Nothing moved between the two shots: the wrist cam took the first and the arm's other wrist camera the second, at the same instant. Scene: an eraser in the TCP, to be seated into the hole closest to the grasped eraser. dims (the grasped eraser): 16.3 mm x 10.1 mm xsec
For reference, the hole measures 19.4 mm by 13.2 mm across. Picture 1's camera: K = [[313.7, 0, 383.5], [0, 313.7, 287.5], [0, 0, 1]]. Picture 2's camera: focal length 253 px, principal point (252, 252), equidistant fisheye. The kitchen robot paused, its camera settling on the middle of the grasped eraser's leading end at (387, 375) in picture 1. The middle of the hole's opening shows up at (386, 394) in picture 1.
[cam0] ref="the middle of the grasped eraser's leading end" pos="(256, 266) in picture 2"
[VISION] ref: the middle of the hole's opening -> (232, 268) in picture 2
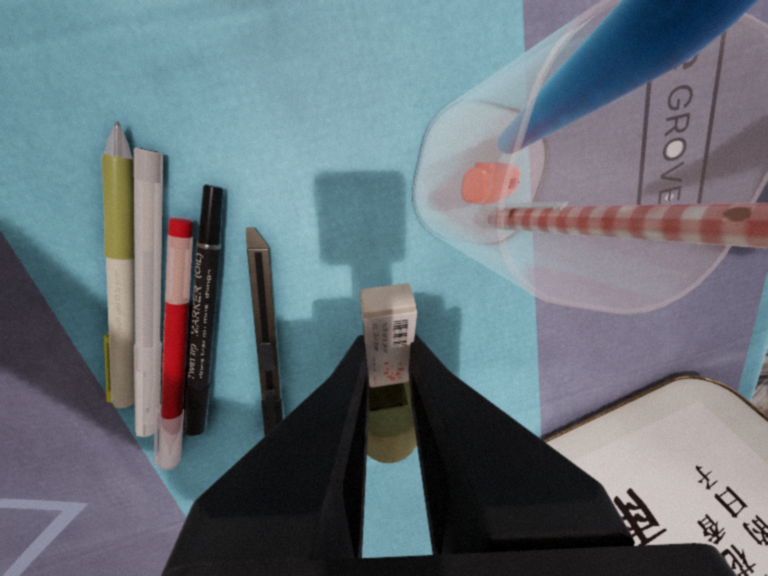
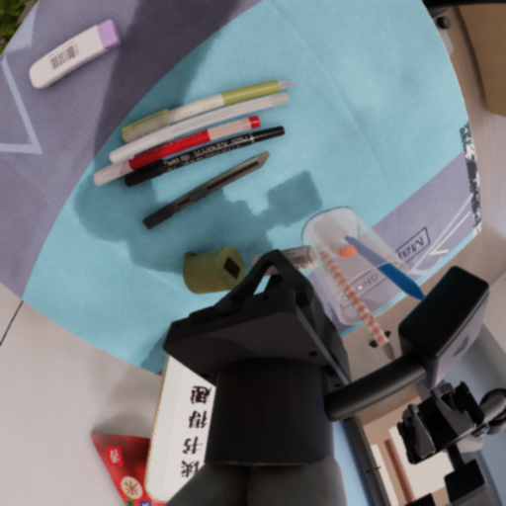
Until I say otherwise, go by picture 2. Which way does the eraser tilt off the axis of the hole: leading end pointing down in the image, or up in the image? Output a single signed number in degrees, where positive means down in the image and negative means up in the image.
-1

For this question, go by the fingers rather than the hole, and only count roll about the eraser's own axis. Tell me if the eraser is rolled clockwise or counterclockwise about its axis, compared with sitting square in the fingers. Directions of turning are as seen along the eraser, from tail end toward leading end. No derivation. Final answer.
counterclockwise

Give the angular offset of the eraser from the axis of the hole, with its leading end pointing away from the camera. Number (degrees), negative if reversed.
-1

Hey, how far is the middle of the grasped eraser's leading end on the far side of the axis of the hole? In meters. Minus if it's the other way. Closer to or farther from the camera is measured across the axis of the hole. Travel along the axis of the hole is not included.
-0.001

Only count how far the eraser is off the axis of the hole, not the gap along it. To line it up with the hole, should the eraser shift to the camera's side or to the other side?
the other side

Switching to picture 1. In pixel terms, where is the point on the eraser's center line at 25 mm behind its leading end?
(387, 343)

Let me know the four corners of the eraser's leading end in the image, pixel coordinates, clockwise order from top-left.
(368, 367), (404, 362), (408, 382), (370, 388)

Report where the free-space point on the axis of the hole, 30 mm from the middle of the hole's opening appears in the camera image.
(383, 365)

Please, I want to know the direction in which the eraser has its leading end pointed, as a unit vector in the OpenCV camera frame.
[0.01, 0.66, 0.75]

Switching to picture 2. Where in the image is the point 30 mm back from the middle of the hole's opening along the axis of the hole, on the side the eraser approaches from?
(259, 262)

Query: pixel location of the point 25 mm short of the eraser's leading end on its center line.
(283, 261)

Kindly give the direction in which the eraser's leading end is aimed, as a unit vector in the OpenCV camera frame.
[-0.81, 0.17, 0.57]

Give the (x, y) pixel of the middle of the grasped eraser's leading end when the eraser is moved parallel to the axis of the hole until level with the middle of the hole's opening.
(232, 271)

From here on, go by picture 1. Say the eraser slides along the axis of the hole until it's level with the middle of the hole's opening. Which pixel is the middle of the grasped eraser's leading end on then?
(389, 400)

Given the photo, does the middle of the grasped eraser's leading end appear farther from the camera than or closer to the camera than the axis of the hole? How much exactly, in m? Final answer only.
0.003 m closer

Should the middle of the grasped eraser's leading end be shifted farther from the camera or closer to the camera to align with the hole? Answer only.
farther
